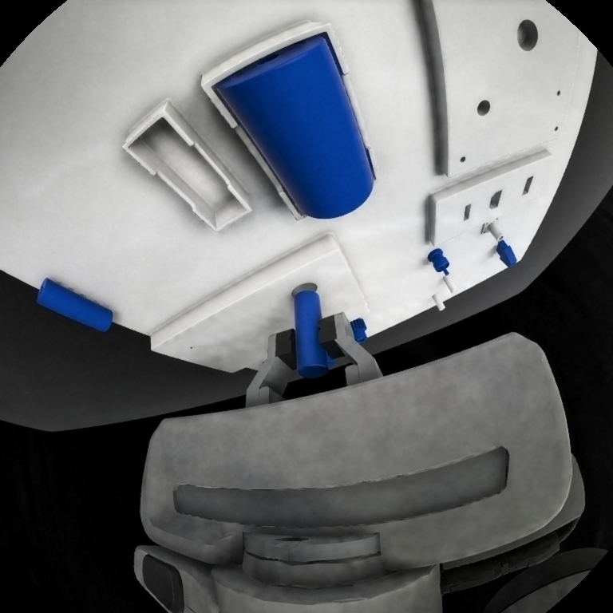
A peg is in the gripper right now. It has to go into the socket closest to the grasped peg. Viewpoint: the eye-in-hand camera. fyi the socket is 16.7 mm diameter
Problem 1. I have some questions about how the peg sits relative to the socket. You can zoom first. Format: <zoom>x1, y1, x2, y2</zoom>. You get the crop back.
<zoom>240, 250, 390, 400</zoom>
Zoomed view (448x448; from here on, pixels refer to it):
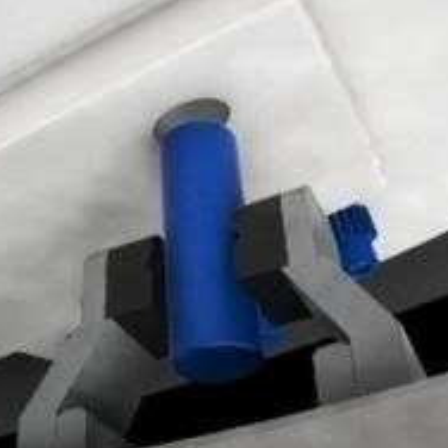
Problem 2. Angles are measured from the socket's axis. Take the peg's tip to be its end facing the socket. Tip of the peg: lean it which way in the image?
Left
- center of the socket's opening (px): [191, 123]
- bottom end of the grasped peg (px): [197, 145]
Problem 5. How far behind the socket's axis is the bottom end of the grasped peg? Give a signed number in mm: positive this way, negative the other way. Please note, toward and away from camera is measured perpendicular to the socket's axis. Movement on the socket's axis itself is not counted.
-0.4
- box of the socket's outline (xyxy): [152, 99, 229, 146]
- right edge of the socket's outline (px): [229, 109]
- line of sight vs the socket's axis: 59 degrees
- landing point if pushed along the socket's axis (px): [189, 122]
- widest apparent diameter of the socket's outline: 80 px
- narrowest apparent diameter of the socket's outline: 41 px
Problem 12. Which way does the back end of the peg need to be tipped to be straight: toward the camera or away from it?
The back end needs to be tipped away from the camera.
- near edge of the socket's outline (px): [184, 103]
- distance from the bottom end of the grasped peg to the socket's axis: 0.6 mm
